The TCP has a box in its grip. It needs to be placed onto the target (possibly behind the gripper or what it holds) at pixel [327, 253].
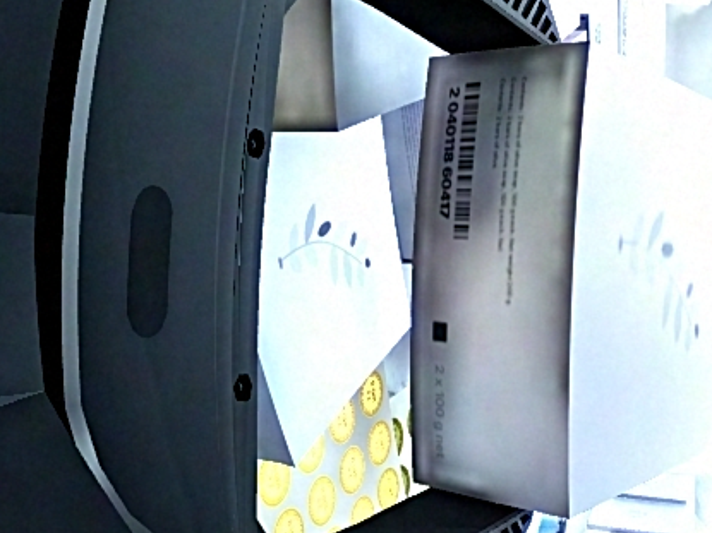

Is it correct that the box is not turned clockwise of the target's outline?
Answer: No
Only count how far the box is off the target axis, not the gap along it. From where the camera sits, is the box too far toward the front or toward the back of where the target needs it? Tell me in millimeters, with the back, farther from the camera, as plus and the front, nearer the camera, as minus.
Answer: -7.2 mm
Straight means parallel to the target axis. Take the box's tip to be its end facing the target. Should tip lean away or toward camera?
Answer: toward
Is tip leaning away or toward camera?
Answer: away
